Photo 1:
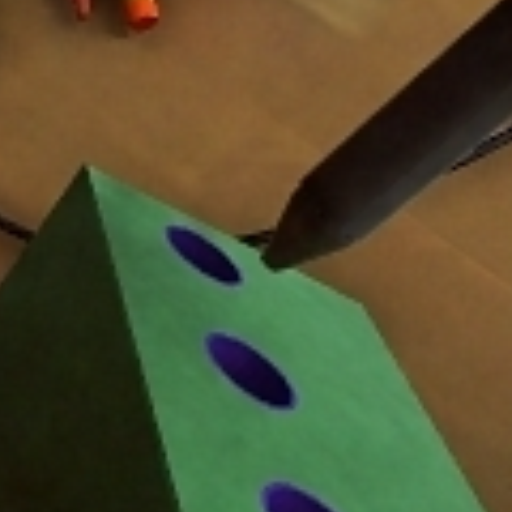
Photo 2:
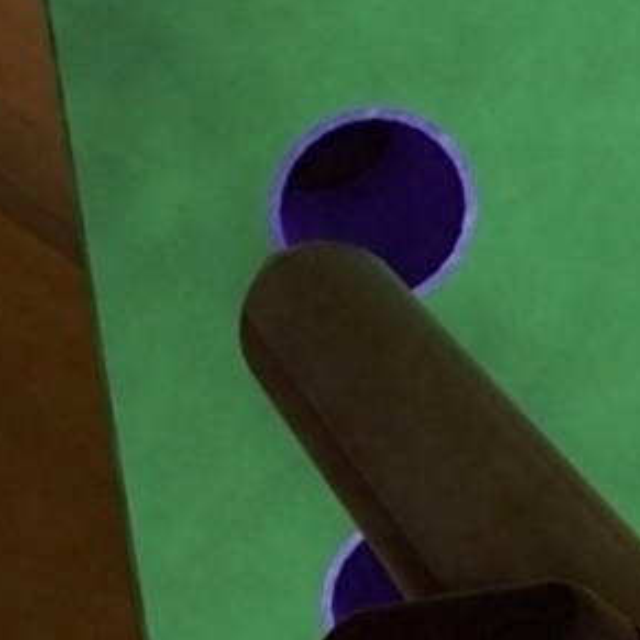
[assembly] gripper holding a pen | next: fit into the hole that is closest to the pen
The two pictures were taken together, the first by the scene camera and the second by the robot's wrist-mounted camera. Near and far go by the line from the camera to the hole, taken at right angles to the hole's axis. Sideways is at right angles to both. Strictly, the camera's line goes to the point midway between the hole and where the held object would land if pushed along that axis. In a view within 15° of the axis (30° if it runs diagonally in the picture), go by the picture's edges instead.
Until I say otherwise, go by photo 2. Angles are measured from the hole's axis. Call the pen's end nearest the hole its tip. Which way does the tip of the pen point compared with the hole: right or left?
Left

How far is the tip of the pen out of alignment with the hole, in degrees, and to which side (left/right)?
5.9 degrees, left

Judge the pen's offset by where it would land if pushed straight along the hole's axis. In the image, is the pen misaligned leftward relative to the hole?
Yes

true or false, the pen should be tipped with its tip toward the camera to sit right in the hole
false

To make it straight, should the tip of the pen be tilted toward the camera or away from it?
The tip should be tilted 6.0° away from the camera.
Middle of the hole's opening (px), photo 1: (251, 370)
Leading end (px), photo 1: (266, 266)
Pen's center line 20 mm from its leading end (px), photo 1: (375, 172)
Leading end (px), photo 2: (279, 269)
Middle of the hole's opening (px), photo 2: (372, 210)
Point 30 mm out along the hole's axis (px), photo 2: (437, 318)
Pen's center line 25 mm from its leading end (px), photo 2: (375, 388)
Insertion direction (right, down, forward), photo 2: [-0.12, -0.27, 0.96]
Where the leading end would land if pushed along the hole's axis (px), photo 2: (257, 215)
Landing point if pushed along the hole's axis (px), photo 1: (200, 343)

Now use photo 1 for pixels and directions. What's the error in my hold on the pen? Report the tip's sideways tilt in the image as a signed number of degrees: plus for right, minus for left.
-8.4°

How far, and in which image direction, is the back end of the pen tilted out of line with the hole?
8.4° to the right
